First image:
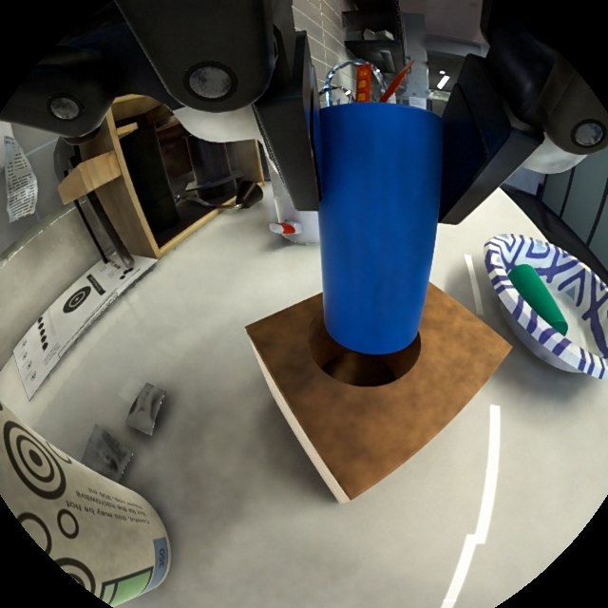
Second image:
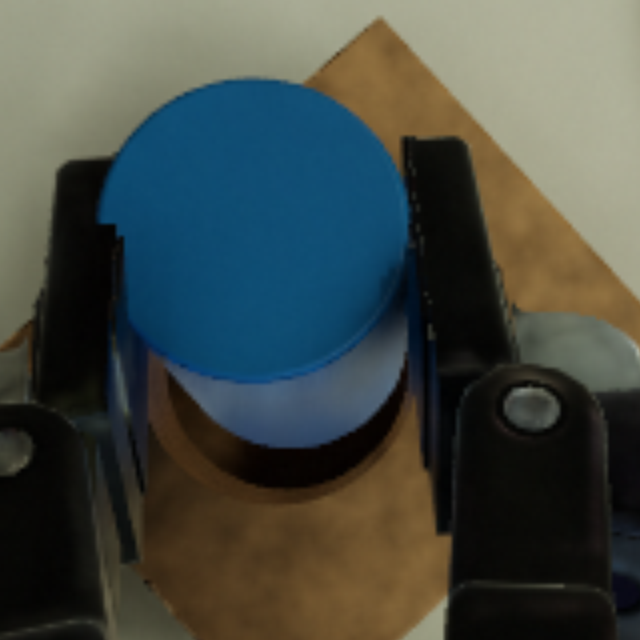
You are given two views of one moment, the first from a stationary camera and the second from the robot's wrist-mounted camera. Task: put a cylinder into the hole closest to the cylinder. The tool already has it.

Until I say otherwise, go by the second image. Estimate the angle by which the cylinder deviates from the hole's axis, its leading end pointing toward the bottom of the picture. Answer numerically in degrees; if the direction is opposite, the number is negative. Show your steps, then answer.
Leading end at (291, 331)
50 mm back along its center line: (268, 240)
If it were straight, that would be at (274, 314)
The difference has a component of 75.2 px toward the top of the picture
At about 9.87 px/mm, that's 75.2 / 9.87 = 7.6 mm
Its tail end leans asin(7.6 / 50) = 9° that way, so its leading end points toward the bottom of the picture
Answer: 9

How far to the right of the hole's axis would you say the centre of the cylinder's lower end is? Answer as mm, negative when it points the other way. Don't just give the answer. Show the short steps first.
Leading end at (291, 331), hole at (278, 363)
Gap along the axis ≈ 2.3 mm
Pushed straight in, it lands at (291, 332)
Its miss has a component of 12.6 px right
Scale that way ≈ 7.62 px/mm
Offset = 12.6 / 7.62 = 1.7 mm
Answer: 1.7

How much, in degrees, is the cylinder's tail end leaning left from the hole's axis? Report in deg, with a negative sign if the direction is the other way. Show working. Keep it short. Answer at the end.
Leading end at (291, 331)
50 mm back along its center line: (268, 240)
If it were straight, that would be at (274, 314)
The difference has a component of 7.6 px left
At about 9.91 px/mm, that's 7.6 / 9.91 = 0.8 mm
Its tail end leans asin(0.8 / 50) = 1° that way, so its leading end points right
Answer: 1

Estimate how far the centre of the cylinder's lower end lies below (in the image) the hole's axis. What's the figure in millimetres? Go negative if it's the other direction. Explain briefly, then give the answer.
Leading end at (291, 331), hole at (278, 363)
Gap along the axis ≈ 2.3 mm
Pushed straight in, it lands at (291, 332)
Its miss has a component of 30.9 px toward the top of the picture
Scale that way ≈ 7.64 px/mm
Offset = 30.9 / 7.64 = 4.0 mm
Answer: -4.0
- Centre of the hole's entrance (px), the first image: (364, 335)
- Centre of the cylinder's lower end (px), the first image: (371, 321)
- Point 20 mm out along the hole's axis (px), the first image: (371, 285)
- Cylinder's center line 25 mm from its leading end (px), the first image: (377, 247)
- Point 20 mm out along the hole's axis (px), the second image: (271, 360)
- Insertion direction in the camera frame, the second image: [-0.06, 0.14, 0.99]
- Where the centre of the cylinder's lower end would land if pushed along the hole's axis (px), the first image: (370, 326)

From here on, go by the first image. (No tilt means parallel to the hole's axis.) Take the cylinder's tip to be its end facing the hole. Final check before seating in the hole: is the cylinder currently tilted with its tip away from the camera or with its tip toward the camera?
It is tilted with its tip 9° toward the camera.

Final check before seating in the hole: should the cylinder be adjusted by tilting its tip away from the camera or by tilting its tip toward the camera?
It should be adjusted by tilting its tip 9° away from the camera.

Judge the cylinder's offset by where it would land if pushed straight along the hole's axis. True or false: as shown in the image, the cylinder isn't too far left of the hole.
True

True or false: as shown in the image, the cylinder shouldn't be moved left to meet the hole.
False
